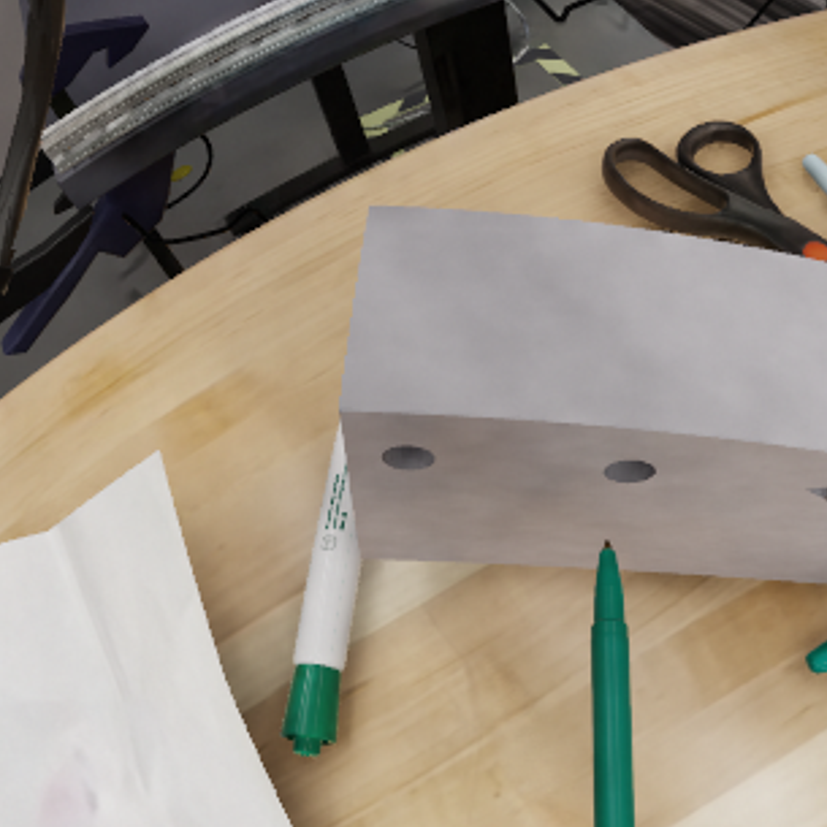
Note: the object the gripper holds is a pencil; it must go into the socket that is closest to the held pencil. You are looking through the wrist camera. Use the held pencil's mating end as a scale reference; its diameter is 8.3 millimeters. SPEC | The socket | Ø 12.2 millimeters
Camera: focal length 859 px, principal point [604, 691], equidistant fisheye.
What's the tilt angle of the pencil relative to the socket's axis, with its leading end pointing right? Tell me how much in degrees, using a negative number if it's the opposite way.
0

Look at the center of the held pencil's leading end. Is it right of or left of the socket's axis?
Left

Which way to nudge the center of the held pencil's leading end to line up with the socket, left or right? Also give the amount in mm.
6 mm right

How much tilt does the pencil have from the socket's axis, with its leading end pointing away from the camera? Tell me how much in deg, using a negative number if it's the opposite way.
7

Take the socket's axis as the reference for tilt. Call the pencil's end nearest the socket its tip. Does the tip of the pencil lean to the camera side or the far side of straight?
It leans to the far side, by 7°.
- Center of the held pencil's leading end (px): [607, 539]
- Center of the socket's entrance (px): [629, 471]
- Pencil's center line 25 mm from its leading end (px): [610, 641]
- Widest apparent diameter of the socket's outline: 52 px
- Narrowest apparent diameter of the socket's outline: 23 px
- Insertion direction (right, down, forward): [-0.02, -0.98, 0.20]
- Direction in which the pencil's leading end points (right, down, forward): [-0.02, -0.95, 0.32]
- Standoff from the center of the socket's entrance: 17 mm
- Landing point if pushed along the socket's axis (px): [605, 471]
